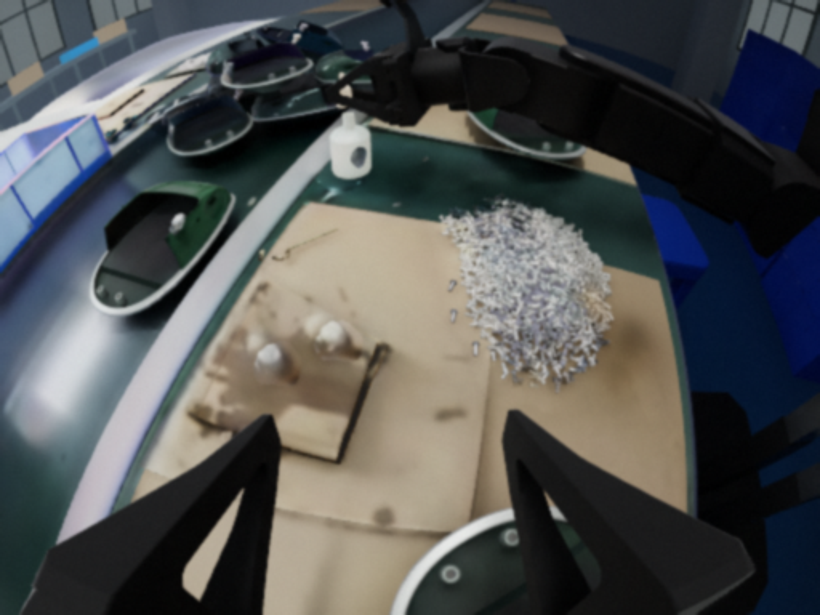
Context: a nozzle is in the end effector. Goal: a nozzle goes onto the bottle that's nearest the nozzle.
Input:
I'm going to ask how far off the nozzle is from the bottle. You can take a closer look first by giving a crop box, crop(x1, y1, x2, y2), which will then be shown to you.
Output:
crop(270, 20, 440, 190)
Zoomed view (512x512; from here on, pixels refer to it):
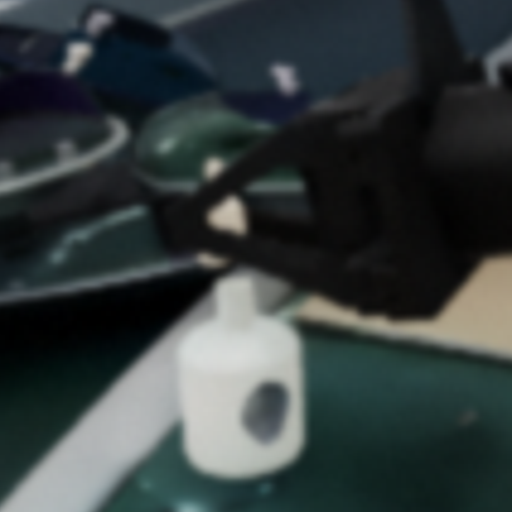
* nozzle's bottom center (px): [224, 256]
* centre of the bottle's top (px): [234, 283]
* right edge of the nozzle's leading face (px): [248, 252]
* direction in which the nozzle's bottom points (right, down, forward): [0.04, 0.62, 0.79]
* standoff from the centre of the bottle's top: 11.7 mm
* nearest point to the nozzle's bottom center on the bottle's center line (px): [231, 254]
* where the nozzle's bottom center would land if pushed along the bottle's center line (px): [226, 285]
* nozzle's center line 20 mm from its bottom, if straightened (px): [220, 204]
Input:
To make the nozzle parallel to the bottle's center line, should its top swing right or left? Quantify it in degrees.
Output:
3° right
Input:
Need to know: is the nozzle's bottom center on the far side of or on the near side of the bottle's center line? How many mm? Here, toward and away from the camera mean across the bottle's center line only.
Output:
Hard to tell from this view: probably between 11.0 mm to the near side and 9.0 mm to the far side. I'd look again from closer, or from another side.
